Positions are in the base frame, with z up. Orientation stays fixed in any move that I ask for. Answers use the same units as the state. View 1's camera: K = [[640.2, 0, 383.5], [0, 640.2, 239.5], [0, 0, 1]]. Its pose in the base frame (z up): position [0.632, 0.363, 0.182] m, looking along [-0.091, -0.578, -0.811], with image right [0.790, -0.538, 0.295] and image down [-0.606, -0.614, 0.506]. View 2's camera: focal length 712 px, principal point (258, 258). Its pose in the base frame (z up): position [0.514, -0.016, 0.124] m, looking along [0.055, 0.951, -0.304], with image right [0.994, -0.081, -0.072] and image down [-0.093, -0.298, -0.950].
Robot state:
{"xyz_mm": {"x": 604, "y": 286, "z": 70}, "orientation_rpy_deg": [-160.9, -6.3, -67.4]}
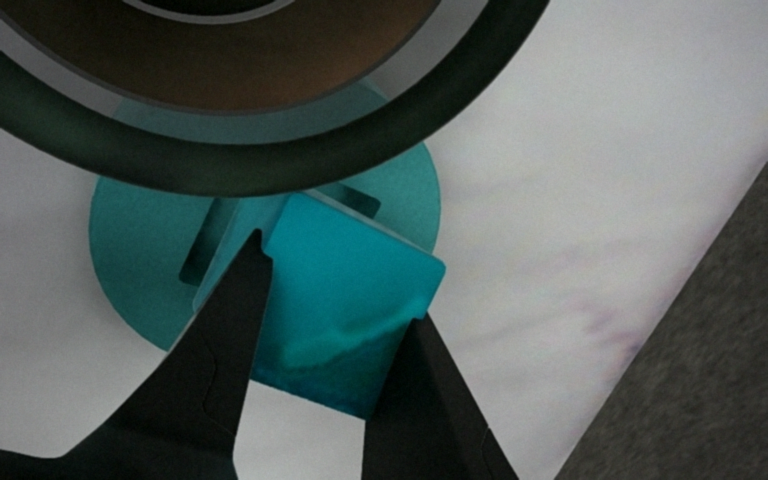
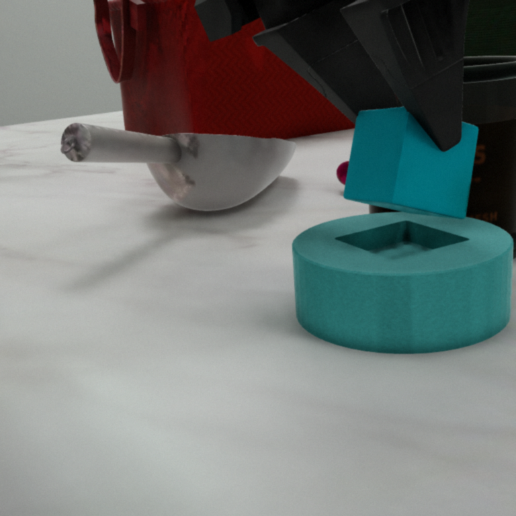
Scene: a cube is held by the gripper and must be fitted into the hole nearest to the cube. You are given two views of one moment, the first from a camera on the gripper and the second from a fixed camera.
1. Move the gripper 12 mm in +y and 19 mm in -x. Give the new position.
{"x": 585, "y": 298, "z": 70}
